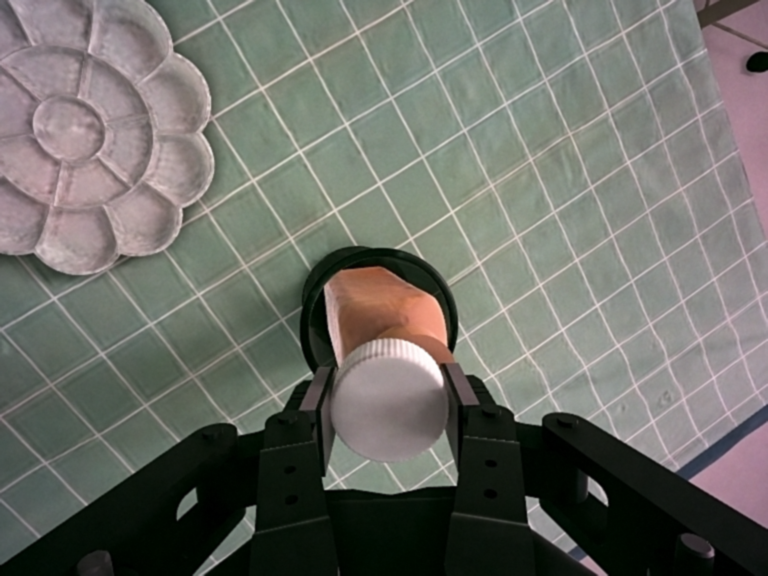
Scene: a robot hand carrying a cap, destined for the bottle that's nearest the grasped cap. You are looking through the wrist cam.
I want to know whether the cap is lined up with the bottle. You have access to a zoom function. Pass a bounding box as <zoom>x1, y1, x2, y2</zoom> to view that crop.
<zoom>290, 290, 520, 520</zoom>
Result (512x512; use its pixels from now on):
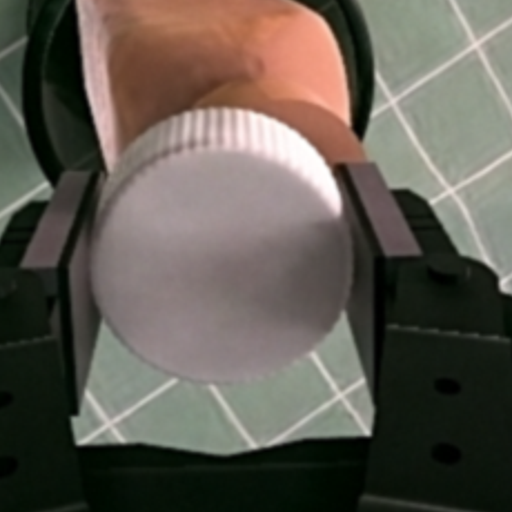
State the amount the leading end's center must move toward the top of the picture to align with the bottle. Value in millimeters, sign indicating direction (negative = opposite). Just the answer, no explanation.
2
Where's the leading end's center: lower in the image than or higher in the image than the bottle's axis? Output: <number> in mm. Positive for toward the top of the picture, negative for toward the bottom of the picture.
-2
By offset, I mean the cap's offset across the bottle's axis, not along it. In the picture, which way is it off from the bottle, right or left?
left
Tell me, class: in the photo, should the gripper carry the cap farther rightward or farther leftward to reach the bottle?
It should carry it farther rightward.
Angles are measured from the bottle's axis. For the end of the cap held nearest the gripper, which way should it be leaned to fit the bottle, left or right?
right
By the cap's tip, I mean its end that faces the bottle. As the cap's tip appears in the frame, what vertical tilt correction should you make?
Tip tilted down
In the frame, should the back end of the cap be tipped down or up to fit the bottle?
up
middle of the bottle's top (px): (278, 193)
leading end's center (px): (220, 223)
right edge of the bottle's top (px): (371, 186)
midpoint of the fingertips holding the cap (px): (220, 232)
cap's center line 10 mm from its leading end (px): (220, 251)
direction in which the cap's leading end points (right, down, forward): [0.00, -0.20, 0.98]
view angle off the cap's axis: 25.8°
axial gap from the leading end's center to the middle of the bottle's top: 6 mm
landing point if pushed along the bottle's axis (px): (212, 209)
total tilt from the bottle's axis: 12.1°
